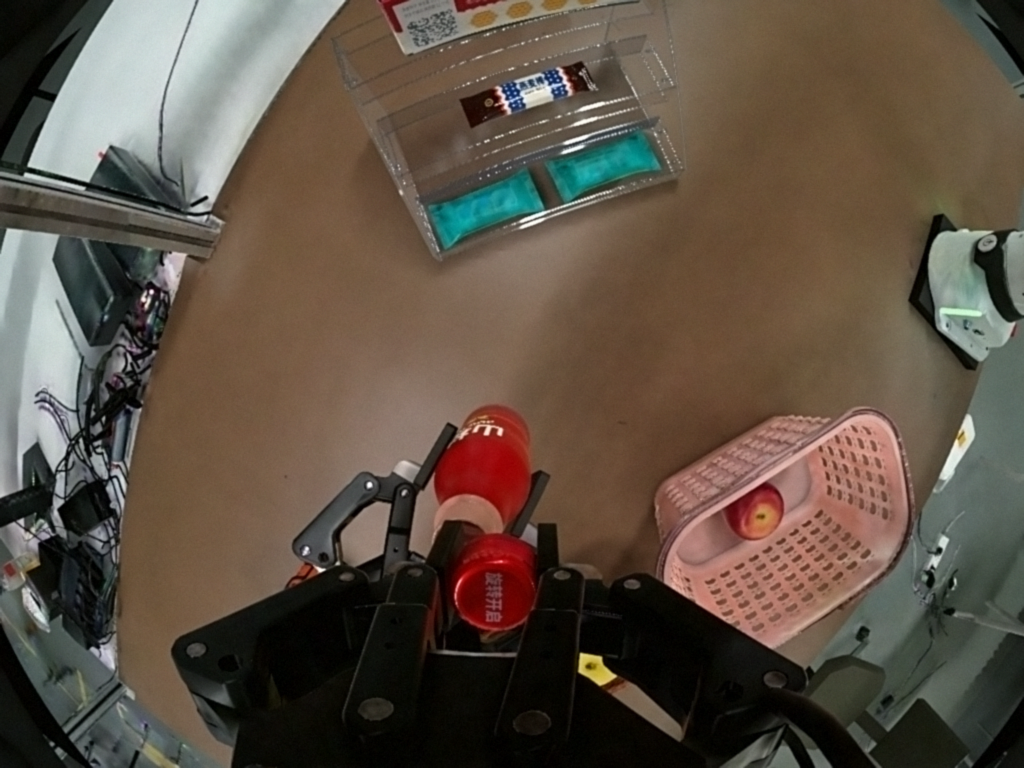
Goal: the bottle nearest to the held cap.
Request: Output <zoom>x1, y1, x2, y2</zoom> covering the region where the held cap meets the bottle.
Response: <zoom>390, 440, 630, 680</zoom>
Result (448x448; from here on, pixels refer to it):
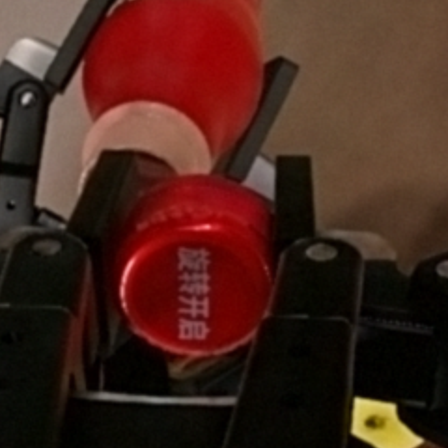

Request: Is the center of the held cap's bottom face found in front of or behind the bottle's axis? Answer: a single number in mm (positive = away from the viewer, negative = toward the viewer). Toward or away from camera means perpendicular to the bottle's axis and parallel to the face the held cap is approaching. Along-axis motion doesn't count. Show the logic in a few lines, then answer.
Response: Leading end at (201, 241), bottle at (134, 198)
Gap along the axis ≈ 18.1 mm
Pushed straight on, it lands at (208, 196)
Its miss has a component of 19.9 px toward the viewer
Scale that way ≈ 4.28 px/mm
Offset = 19.9 / 4.28 = 4.6 mm
Final answer: -4.6

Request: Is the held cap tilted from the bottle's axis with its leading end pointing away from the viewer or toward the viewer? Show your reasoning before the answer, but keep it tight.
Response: If it were straight, the held cap would be seen about 31° from end-on
It's seen about 28° from end-on
Its rear end leans 31 - 28 = 3° toward the viewer, so its leading end points away from the viewer
Final answer: Away

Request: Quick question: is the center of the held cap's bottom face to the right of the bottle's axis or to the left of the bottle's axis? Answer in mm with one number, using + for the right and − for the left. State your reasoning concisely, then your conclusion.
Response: Leading end at (201, 241), bottle at (134, 198)
Gap along the axis ≈ 18.1 mm
Pushed straight on, it lands at (208, 196)
Its miss has a component of 71.4 px to the right
Scale that way ≈ 4.97 px/mm
Offset = 71.4 / 4.97 = 14.4 mm
Final answer: 14.4
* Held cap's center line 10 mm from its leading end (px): (197, 267)
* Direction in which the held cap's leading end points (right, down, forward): [0.03, -0.07, 1.00]
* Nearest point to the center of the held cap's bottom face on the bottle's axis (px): (119, 242)
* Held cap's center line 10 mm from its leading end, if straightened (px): (196, 270)
